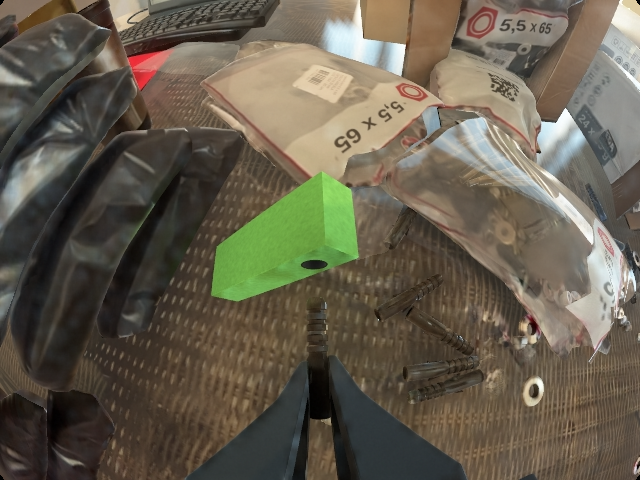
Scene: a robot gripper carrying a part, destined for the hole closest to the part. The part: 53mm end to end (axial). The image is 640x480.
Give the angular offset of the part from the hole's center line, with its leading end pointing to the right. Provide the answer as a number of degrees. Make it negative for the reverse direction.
0

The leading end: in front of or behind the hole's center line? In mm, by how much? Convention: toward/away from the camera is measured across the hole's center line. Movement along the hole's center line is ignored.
Behind, 8.9 mm

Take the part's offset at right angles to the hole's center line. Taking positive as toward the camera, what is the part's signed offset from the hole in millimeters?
-8.9 mm

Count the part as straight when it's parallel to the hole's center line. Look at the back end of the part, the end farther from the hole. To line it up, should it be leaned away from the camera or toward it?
Toward it

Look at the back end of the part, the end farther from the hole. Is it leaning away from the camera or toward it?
Away

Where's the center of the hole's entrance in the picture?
(314, 264)

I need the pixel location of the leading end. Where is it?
(315, 298)

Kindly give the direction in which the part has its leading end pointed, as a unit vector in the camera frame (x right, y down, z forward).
[-0.04, -0.92, 0.39]

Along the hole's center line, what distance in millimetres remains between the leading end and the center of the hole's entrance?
12.4 mm

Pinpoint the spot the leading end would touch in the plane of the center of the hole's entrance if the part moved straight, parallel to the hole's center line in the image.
(315, 271)

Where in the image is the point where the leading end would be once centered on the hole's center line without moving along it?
(315, 292)

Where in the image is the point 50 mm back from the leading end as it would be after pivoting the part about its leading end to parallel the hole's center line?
(319, 411)

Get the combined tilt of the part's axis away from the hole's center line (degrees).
4 degrees
